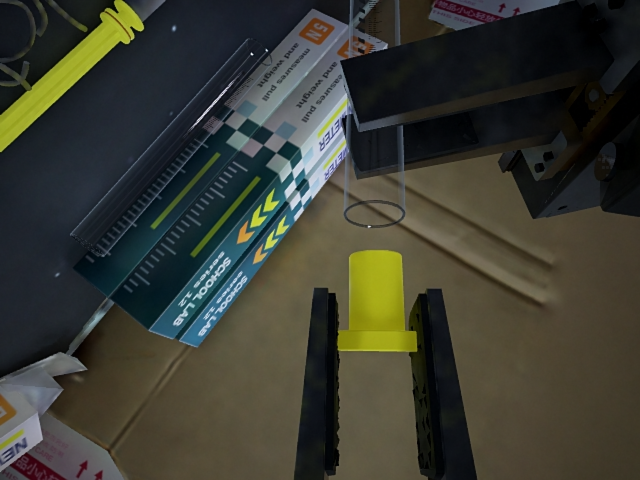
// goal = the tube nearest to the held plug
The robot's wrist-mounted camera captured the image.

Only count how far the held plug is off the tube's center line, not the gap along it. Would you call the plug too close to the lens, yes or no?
No
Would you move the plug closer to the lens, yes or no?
Yes
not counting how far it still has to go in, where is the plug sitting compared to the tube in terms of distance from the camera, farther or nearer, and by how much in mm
farther, 5.3 mm
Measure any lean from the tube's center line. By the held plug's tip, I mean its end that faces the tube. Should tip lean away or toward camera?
away
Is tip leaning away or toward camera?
toward
